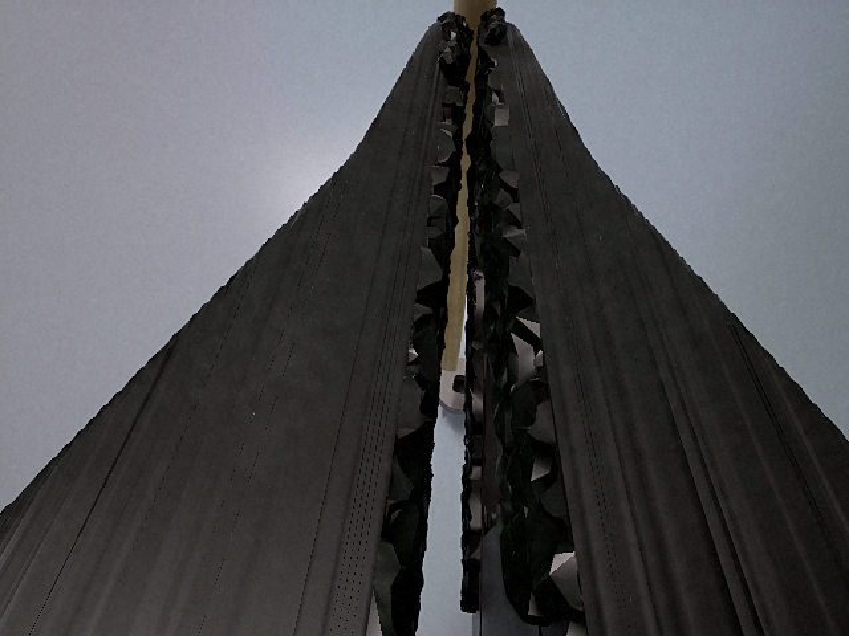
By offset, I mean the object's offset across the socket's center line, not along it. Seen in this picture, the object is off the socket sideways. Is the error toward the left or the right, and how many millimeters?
Toward the left, 6.7 mm

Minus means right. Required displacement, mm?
-6.7 mm

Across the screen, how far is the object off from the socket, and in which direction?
6.7 mm to the left

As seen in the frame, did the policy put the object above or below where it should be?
Above

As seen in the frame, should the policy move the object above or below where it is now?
Below

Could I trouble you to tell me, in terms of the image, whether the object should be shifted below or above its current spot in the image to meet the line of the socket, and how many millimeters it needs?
Below, 4.6 mm

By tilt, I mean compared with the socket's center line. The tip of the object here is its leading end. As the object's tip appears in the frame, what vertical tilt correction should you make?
Tip tilted up

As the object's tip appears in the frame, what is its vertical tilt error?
Tip tilted down
